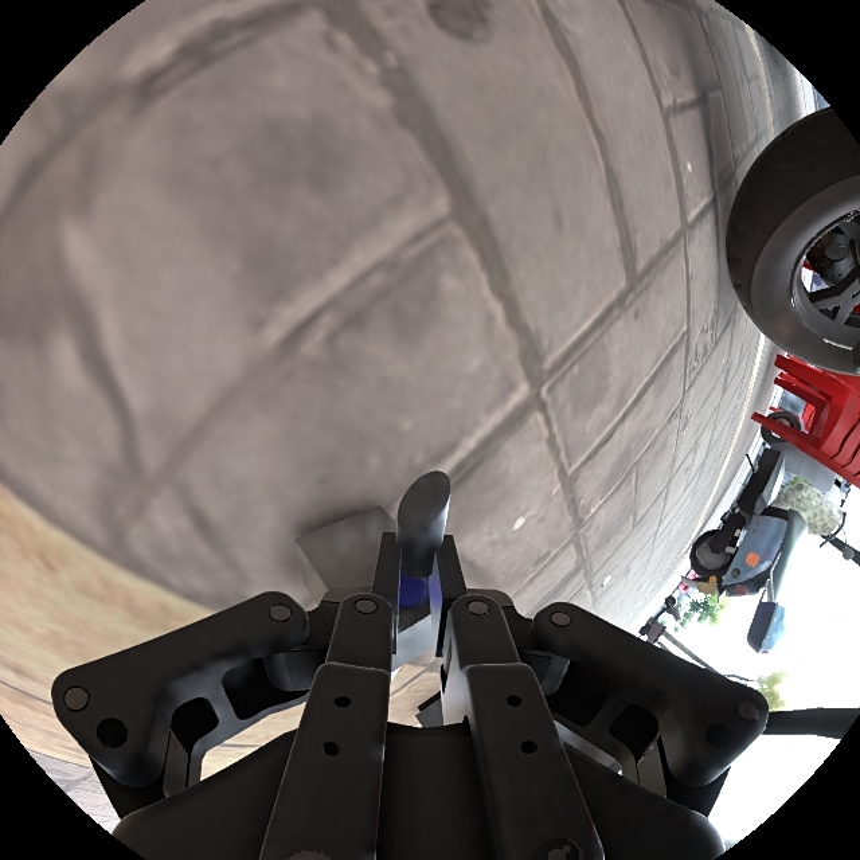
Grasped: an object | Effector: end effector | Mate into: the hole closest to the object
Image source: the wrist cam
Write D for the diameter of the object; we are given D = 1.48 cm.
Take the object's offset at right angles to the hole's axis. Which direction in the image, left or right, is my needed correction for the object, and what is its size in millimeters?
Left, 3.1 mm

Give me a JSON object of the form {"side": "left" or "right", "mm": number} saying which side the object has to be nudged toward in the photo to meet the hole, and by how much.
{"side": "left", "mm": 3.1}

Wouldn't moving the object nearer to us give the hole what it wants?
Yes
